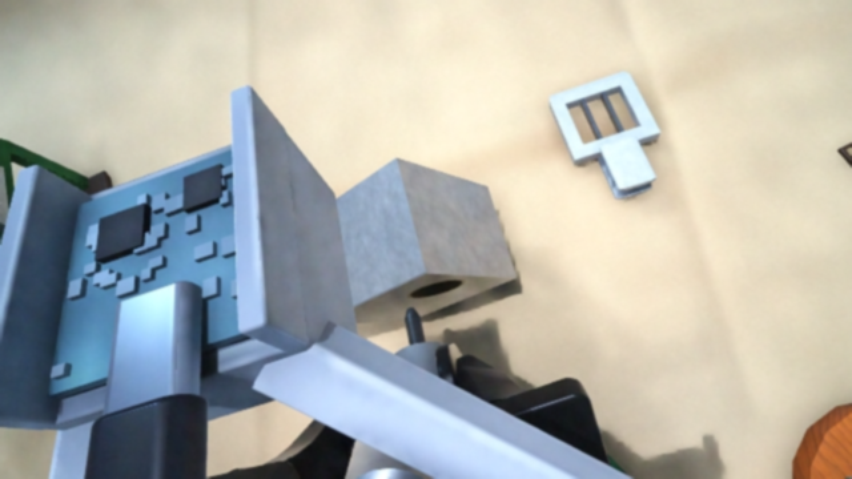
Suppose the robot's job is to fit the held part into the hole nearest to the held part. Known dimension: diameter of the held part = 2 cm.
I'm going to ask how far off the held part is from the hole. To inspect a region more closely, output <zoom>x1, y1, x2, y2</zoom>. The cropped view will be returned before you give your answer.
<zoom>320, 220, 500, 400</zoom>
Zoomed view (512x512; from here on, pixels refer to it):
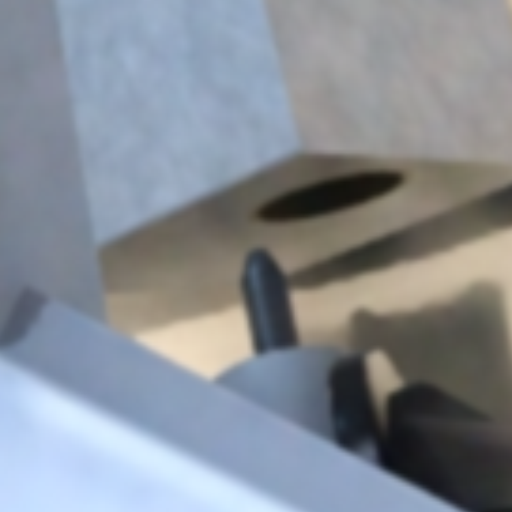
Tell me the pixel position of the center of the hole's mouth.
(330, 197)
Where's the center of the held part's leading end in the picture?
(257, 252)
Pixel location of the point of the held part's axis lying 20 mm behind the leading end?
(287, 395)
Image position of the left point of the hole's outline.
(256, 216)
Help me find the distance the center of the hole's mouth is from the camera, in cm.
19.3 cm
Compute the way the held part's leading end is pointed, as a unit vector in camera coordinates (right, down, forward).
[-0.21, -0.83, 0.52]
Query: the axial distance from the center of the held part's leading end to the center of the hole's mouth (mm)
5.8 mm
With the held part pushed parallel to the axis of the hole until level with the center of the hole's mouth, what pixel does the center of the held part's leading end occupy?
(247, 210)
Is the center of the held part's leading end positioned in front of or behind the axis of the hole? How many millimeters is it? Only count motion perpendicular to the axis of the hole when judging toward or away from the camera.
Unclear from this view: probably between 13.0 mm in front and 2.0 mm in front. I'd look again from closer, or from another side.
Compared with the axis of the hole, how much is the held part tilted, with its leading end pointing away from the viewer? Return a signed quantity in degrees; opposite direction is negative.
13
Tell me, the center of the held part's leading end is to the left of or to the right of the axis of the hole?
Left
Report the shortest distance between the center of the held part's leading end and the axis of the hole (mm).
12.5 mm
